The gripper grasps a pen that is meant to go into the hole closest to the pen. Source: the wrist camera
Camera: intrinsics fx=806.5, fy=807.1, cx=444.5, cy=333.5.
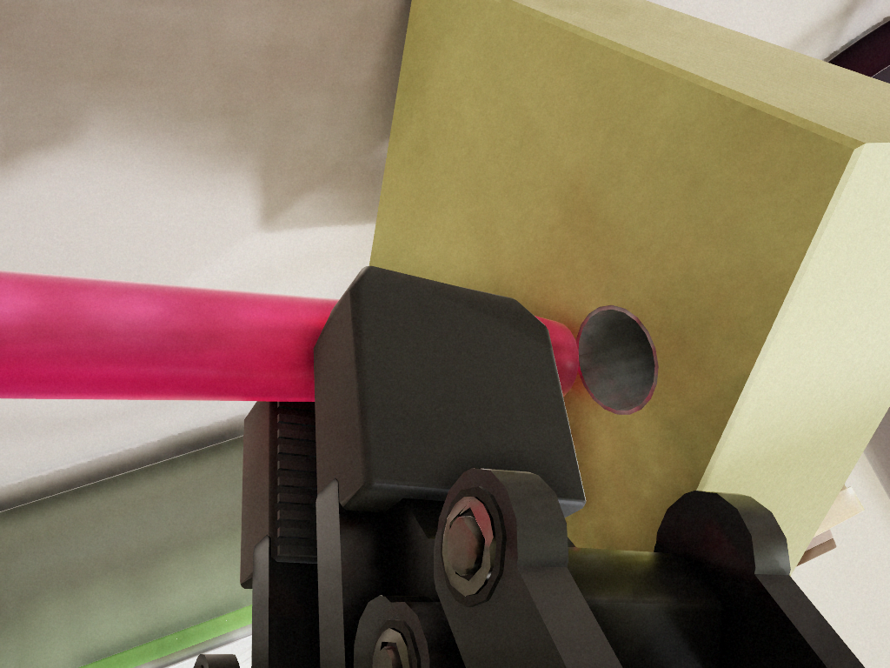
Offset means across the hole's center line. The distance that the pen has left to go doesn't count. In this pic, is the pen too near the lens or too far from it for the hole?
Too far
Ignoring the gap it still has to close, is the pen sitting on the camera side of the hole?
No
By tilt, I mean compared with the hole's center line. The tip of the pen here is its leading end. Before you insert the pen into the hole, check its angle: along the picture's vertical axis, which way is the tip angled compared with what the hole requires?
Down
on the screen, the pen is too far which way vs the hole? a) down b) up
b
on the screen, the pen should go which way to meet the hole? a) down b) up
a
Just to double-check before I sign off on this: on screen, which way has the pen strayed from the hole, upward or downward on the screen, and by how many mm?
Upward, 1.1 mm
